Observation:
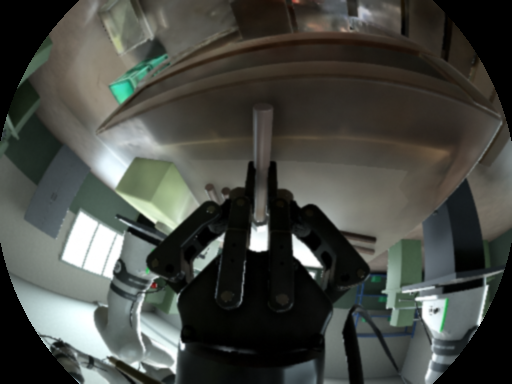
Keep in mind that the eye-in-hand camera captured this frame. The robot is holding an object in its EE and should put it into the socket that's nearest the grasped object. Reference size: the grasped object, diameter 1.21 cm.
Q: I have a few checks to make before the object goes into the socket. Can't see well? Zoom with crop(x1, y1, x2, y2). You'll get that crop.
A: crop(200, 160, 300, 260)
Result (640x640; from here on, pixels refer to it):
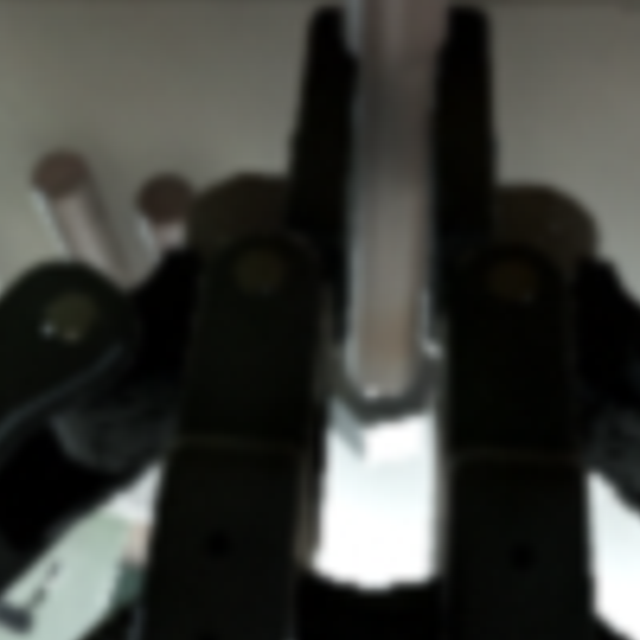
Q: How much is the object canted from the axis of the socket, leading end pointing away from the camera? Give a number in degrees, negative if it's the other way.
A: -10
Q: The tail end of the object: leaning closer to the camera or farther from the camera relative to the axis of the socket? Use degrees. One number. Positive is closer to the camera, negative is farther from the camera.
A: -10
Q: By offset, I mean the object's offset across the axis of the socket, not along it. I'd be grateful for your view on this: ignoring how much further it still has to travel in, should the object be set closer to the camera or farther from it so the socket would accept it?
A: farther
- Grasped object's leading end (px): (383, 369)
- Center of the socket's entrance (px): (382, 373)
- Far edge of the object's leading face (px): (383, 339)
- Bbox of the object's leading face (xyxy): [348, 339, 418, 399]
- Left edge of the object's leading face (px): (347, 369)
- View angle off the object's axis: 31°
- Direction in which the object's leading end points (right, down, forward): [0.00, 0.64, 0.77]
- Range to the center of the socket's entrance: 21.0 cm
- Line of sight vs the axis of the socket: 21°
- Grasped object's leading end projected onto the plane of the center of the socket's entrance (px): (383, 392)
